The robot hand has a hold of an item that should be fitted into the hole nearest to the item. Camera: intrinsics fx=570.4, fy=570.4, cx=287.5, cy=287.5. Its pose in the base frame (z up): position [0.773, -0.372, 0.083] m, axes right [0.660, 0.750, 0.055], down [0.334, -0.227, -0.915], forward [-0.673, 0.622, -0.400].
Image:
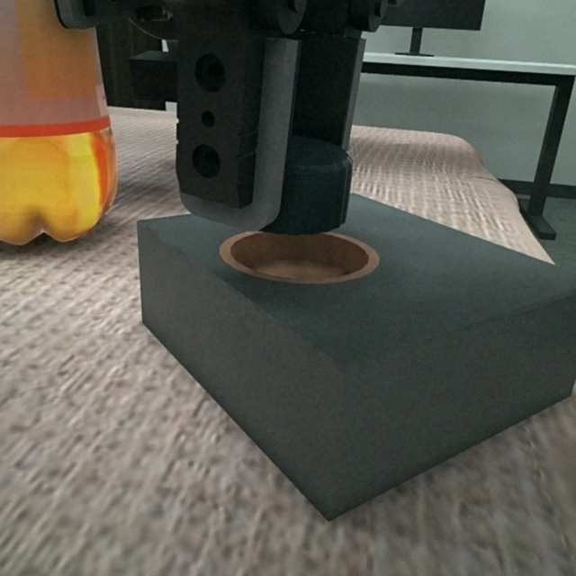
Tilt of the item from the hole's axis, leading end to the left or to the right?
left

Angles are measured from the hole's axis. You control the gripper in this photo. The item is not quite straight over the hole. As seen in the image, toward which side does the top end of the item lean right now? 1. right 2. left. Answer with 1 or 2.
1

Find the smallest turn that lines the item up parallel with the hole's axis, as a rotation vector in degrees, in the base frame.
[-1, -4, 0]

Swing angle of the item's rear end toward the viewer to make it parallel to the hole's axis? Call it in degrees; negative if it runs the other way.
-4.0

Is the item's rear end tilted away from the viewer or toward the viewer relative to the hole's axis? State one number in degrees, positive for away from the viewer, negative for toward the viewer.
-4.0

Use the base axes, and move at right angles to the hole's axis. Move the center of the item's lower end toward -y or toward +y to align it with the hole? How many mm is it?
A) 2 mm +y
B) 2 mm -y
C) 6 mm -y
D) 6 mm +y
D

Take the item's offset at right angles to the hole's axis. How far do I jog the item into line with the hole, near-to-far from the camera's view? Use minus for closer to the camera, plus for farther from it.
+4 mm

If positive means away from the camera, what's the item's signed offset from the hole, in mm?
-4 mm

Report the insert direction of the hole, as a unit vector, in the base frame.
[0.00, 0.00, -1.00]

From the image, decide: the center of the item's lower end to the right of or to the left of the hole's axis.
left
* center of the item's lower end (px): (282, 210)
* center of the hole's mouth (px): (299, 252)
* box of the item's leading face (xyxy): [217, 189, 346, 235]
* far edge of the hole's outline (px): (299, 230)
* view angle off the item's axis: 70.2°
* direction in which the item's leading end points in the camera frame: [-0.09, 0.88, 0.46]
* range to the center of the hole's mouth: 14.8 cm
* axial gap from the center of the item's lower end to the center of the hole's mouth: 12 mm
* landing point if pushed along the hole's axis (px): (279, 256)
